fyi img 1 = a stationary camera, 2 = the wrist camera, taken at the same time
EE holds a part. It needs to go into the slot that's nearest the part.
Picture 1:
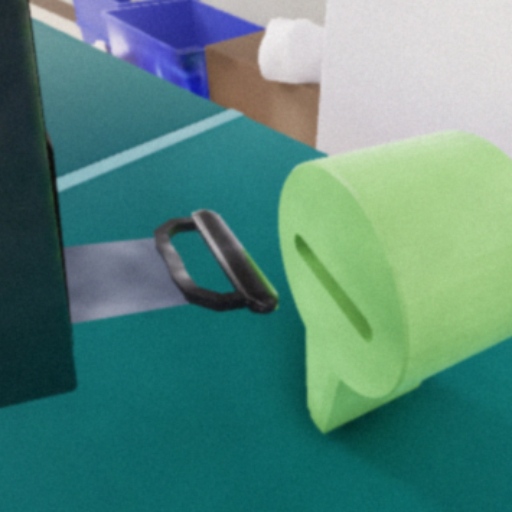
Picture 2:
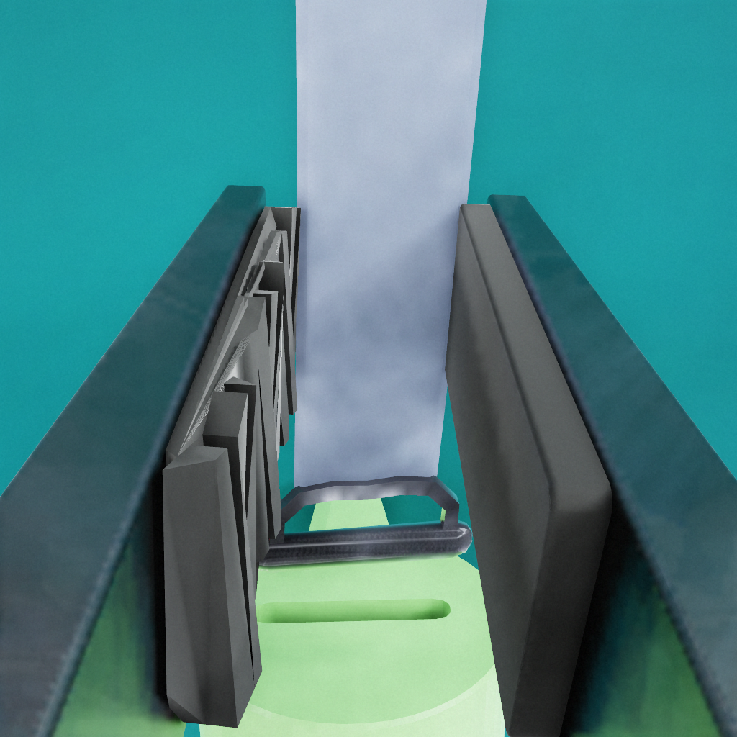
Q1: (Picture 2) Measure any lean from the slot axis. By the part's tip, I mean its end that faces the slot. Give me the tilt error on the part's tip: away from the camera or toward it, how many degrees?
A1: Away from the camera, 10°
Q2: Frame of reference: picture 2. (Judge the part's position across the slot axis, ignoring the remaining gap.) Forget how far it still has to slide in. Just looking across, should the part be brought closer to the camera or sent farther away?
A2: farther away
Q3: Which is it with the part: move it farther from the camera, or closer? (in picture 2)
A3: Move it farther from the camera, 12.2 mm.
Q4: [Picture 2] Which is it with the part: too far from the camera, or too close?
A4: Too close to the camera, 12.2 mm.
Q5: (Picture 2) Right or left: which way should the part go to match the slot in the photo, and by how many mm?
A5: Left, 1.5 mm
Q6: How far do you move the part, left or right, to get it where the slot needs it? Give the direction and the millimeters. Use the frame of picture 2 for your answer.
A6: 1.5 mm left
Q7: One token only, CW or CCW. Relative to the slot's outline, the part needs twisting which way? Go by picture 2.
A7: CW
